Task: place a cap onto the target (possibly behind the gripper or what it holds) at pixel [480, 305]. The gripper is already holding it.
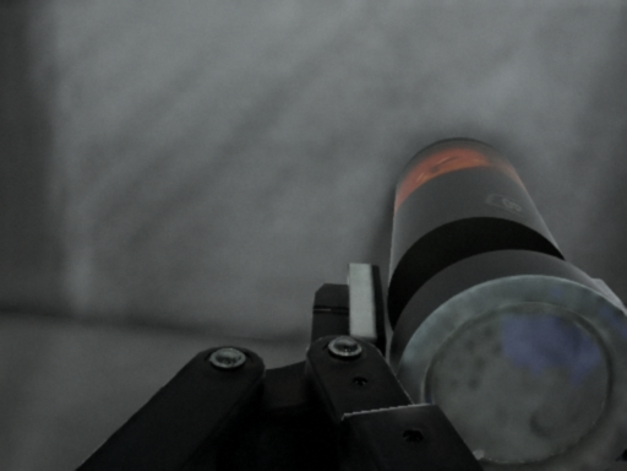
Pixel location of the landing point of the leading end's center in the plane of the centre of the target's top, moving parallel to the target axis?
(488, 288)

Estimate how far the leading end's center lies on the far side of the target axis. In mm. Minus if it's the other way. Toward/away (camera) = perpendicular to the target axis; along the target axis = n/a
-4

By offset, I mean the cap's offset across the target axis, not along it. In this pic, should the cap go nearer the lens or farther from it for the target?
Farther

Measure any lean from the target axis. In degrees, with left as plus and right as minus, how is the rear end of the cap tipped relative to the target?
-6°

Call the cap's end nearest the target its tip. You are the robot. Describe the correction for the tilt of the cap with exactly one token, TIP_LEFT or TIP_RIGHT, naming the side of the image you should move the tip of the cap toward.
TIP_RIGHT

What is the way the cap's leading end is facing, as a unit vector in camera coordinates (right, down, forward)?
[0.03, -0.31, 0.95]

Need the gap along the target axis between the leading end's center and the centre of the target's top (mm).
31 mm

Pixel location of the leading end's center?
(504, 358)

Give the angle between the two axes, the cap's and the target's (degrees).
6°
